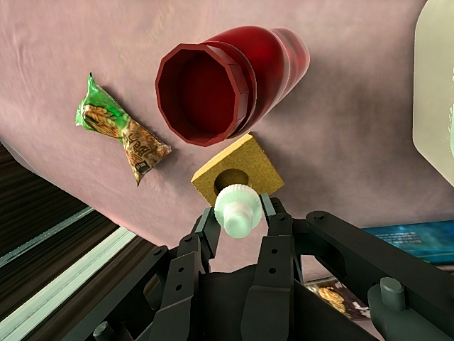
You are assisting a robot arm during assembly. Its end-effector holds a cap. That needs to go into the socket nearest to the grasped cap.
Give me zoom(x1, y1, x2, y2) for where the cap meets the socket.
zoom(190, 120, 300, 230)
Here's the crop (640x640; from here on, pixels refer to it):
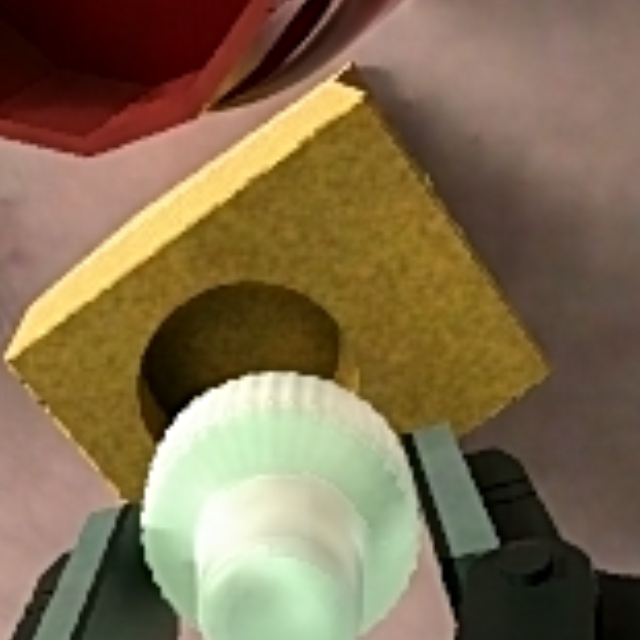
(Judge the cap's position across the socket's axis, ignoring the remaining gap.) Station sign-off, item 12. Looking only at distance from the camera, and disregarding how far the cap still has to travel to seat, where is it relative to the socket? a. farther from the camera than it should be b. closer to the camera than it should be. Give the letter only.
a
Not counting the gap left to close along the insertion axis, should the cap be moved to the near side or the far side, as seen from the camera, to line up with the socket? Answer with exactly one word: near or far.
near
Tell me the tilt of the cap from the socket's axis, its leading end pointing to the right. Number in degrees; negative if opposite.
6
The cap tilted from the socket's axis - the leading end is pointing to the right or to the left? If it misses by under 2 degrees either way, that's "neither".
Right
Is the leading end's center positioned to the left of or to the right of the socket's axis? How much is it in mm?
Right, 1.4 mm
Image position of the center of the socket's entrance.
[248, 388]
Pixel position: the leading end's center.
[280, 493]
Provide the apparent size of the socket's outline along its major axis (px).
221 px
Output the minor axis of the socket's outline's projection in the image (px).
206 px
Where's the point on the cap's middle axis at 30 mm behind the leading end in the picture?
[279, 605]
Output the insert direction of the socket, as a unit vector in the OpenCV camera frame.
[-0.04, -0.26, 0.96]
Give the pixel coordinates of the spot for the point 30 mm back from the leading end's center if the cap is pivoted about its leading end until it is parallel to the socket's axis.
[306, 606]
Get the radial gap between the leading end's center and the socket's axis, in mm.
3.5 mm
